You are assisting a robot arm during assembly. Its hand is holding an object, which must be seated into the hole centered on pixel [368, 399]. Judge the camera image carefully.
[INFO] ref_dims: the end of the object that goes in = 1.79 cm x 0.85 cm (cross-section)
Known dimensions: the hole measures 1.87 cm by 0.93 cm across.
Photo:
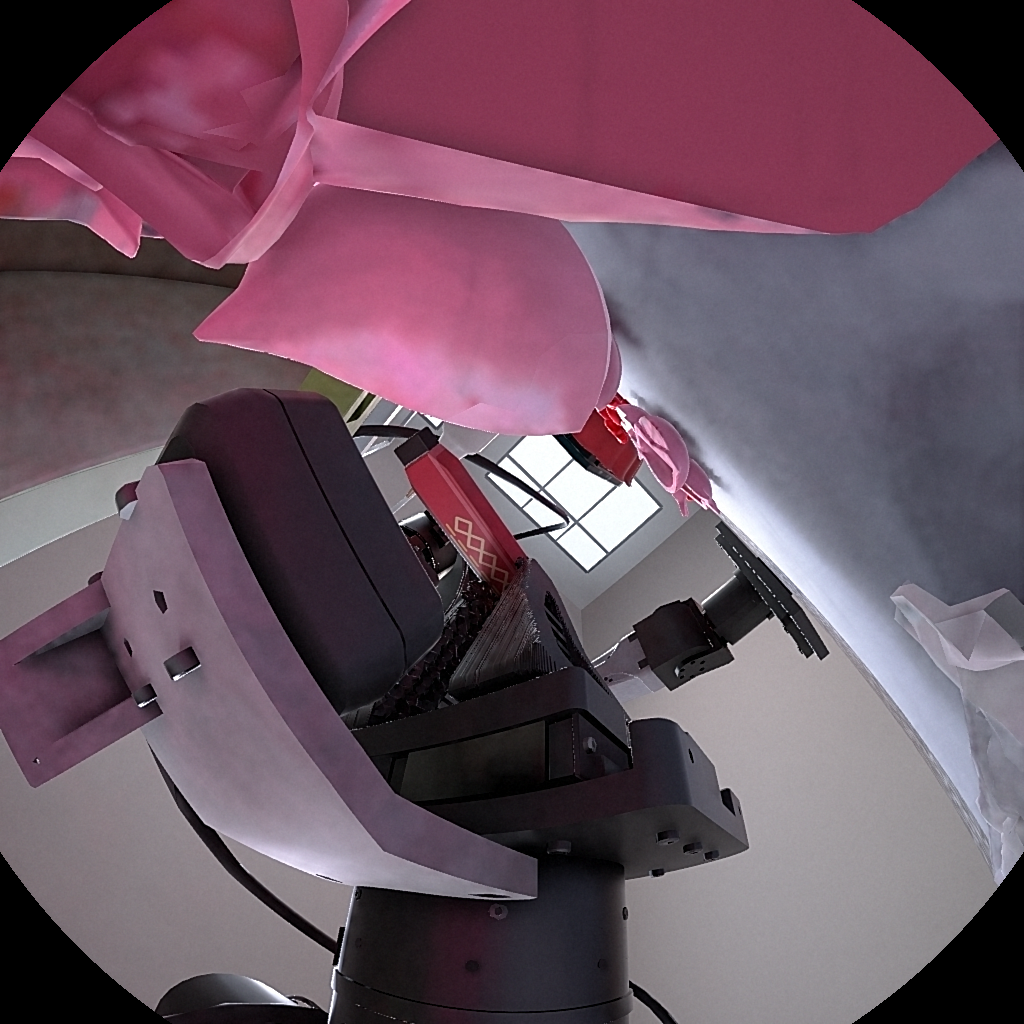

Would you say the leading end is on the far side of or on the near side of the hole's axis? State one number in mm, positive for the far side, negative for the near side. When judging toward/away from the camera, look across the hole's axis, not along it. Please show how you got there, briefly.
Leading end at (409, 437), hole at (368, 399)
Gap along the axis ≈ 16.0 mm
Pushed straight in, it lands at (375, 405)
Its miss has a component of 9.3 px to the far side
Scale that way ≈ 0.76 px/mm
Offset = 9.3 / 0.76 = 12.2 mm
Answer: 12.2
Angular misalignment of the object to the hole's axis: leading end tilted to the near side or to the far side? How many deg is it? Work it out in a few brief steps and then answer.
If it were straight, the object would be seen about 83° from end-on
It's seen about 89° from end-on
Its rear end leans 89 - 83 = 6° to the far side, so its leading end points to the near side
Answer: 6 degrees to the near side
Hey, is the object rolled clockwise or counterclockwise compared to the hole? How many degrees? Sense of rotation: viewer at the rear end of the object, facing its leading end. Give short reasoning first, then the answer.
Across its leading end, its midline runs from (397, 446) to (422, 428)
Matched to the hole, that would run from (394, 448) to (425, 426)
So it's rolled about 20° counterclockwise
Answer: 20 degrees counterclockwise
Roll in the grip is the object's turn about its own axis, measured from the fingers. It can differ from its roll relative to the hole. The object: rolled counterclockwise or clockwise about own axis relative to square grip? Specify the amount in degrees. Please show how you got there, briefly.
Across its leading end, its midline runs from (397, 446) to (422, 428)
Square in the fingers, that would run from (395, 448) to (425, 426)
So it's rolled about 15° counterclockwise
Answer: 15 degrees counterclockwise
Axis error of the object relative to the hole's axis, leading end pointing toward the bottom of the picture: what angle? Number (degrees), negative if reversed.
-12
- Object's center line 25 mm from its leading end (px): (453, 498)
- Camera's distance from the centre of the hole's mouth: 13.2 cm
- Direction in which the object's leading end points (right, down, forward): [-0.55, -0.79, -0.27]
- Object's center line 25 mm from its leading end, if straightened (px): (465, 489)
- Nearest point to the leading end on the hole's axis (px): (406, 433)
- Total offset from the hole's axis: 12.3 mm
